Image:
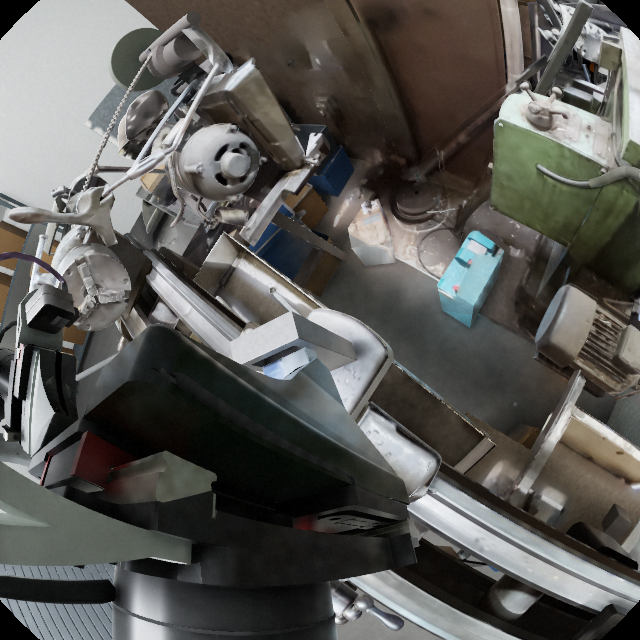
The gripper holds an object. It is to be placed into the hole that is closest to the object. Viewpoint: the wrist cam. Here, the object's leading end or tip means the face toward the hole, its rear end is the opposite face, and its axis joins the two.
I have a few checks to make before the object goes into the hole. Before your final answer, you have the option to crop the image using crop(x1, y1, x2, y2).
crop(220, 320, 340, 440)
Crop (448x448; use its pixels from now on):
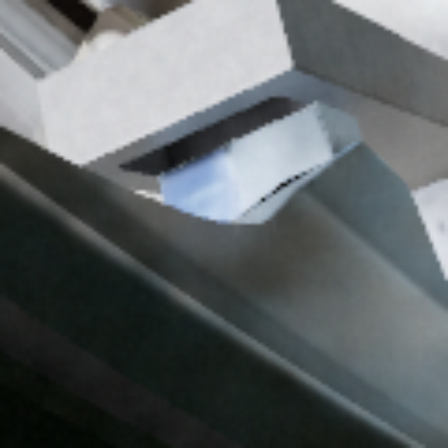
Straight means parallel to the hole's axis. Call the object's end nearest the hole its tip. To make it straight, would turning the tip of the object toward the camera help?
Yes
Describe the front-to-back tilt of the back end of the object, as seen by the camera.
Leaning toward the camera
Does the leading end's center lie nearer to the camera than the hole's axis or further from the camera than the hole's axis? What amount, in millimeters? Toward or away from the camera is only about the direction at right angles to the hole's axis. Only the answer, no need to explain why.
1.3 mm nearer
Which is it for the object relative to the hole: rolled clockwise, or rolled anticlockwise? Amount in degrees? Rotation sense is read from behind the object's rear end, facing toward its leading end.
2° clockwise
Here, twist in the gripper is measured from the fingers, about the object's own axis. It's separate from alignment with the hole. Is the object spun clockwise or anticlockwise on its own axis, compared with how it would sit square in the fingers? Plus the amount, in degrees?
0°
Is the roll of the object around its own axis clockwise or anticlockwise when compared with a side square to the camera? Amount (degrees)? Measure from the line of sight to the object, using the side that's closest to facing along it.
27° anticlockwise
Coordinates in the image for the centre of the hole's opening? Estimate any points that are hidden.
(220, 140)
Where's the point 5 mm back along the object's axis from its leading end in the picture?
(265, 177)
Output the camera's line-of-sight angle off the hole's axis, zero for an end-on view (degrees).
72
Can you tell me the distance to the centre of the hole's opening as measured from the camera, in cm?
16.6 cm
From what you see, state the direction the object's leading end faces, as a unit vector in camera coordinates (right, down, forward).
[-0.28, -0.86, 0.41]
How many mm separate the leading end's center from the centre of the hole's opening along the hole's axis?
2.8 mm
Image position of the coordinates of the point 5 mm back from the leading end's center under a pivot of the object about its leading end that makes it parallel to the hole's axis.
(264, 177)
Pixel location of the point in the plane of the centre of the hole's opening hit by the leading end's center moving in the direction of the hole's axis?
(252, 129)
